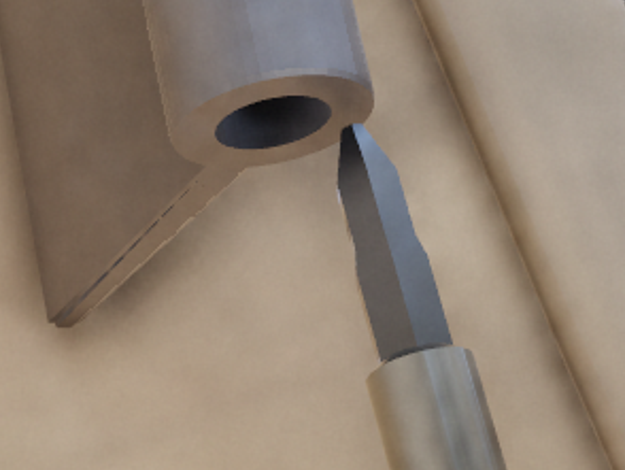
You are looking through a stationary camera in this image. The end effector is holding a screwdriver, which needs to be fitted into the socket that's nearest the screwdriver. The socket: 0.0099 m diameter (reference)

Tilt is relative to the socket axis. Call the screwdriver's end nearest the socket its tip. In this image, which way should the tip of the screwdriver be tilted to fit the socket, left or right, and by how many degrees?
Right, 3 degrees

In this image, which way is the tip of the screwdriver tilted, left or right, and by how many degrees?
Left, 3 degrees
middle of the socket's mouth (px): (273, 123)
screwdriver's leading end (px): (351, 129)
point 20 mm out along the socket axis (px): (321, 346)
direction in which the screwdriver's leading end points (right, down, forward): [-0.22, -0.91, 0.35]
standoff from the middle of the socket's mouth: 1.8 mm
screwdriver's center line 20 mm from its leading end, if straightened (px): (402, 353)
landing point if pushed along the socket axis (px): (347, 109)
